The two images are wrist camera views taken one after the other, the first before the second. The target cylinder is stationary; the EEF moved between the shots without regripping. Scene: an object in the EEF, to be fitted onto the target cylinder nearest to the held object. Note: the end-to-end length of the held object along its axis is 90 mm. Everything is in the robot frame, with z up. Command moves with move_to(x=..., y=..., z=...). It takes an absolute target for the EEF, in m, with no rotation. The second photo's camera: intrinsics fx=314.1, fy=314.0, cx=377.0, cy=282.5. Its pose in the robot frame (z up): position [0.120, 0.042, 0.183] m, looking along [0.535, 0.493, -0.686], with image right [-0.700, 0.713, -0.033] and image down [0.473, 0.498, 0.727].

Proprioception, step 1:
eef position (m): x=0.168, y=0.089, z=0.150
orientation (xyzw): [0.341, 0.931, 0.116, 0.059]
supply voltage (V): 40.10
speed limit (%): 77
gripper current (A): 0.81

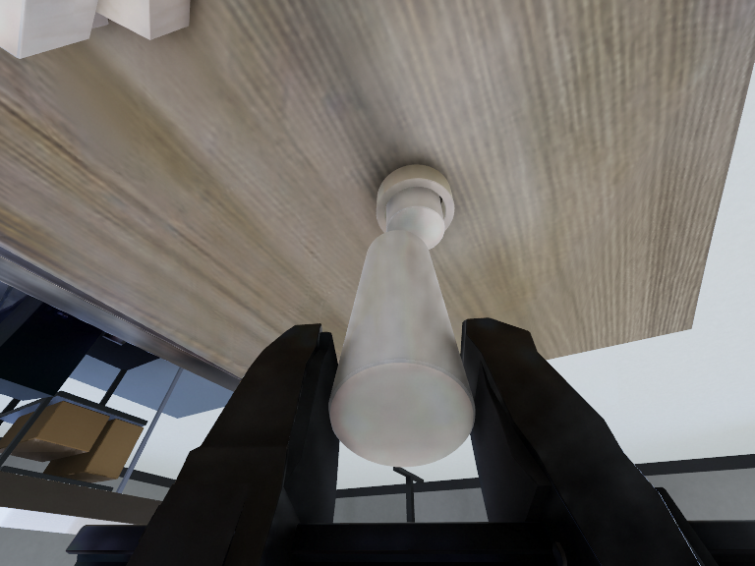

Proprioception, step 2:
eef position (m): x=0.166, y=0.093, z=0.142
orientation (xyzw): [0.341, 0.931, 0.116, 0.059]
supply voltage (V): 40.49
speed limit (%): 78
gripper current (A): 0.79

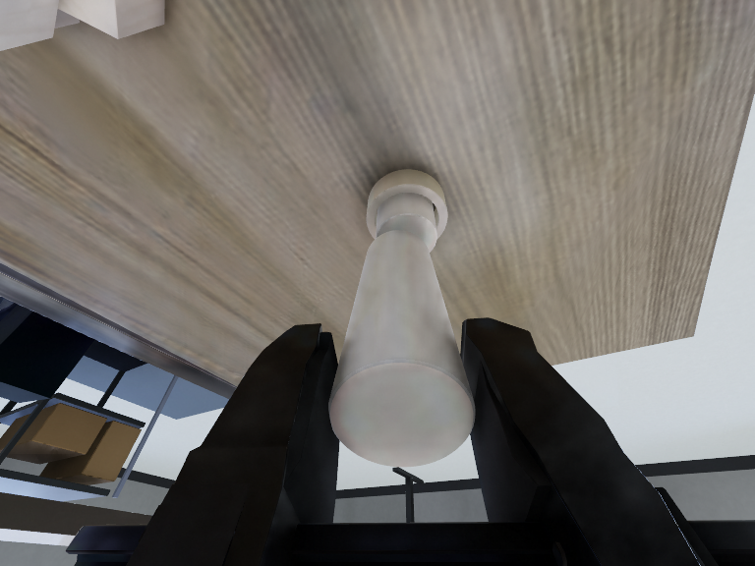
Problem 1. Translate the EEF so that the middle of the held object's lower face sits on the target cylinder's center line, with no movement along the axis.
move_to(x=0.160, y=0.092, z=0.142)
